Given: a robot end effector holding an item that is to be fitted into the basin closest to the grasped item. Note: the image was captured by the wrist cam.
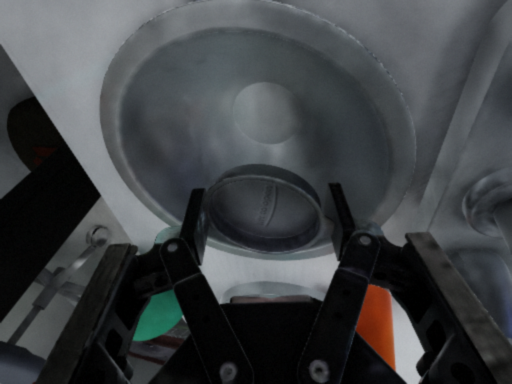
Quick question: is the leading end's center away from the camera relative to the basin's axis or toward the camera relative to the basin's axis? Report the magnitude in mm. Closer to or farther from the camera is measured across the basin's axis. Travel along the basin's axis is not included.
9.3 mm away
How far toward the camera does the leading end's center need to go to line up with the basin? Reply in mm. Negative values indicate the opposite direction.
9.3
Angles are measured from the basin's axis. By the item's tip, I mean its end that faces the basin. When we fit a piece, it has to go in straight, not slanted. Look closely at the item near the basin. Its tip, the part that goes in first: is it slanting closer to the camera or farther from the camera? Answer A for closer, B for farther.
A
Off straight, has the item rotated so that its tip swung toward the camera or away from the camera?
Toward the camera
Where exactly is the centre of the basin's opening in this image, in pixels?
(246, 175)
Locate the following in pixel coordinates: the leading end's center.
(264, 205)
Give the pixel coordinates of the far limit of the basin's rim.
(229, 247)
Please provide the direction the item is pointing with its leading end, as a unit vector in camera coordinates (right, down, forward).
[0.19, -0.72, 0.67]
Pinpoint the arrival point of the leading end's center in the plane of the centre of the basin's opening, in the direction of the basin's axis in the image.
(267, 194)
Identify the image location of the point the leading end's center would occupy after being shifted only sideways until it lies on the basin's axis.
(242, 187)
